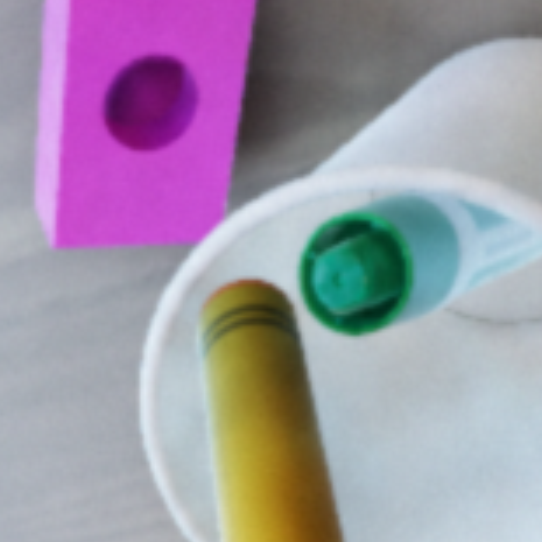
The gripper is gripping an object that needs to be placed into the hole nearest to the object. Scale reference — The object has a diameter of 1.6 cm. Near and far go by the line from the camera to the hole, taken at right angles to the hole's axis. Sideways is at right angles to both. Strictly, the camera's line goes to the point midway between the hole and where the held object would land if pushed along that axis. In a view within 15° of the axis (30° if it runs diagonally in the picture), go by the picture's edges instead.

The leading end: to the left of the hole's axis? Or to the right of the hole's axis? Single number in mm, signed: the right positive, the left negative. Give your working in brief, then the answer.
Leading end at [245, 321], hole at [150, 104]
Gap along the axis ≈ 80.5 mm
Pushed straight in, it lands at [135, 108]
Its miss has a component of 15.9 px to the left
Scale that way ≈ 5.25 px/mm
Offset = 15.9 / 5.25 = 3.0 mm
=> -3.0
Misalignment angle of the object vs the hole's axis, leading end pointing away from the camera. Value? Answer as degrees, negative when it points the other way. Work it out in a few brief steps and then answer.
Leading end at [245, 321]
50 mm back along its center line: [276, 509]
If it were straight, that would be at [344, 511]
The difference has a component of 29.7 px nearer to the camera
At about 5.38 px/mm, that's 29.7 / 5.38 = 5.5 mm
Its rear end leans asin(5.5 / 50) = 6° that way, so its leading end points further from the camera
=> +6
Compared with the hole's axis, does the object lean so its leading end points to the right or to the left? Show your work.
Leading end at [245, 321]
50 mm back along its center line: [276, 509]
If it were straight, that would be at [344, 511]
The difference has a component of 58.2 px to the left
At about 7.47 px/mm, that's 58.2 / 7.47 = 7.8 mm
Its rear end leans asin(7.8 / 50) = 9° that way, so its leading end points to the right
=> right
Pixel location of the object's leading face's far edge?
[265, 359]
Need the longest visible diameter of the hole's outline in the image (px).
102 px
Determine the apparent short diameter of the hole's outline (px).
89 px
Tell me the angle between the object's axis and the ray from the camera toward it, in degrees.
30°
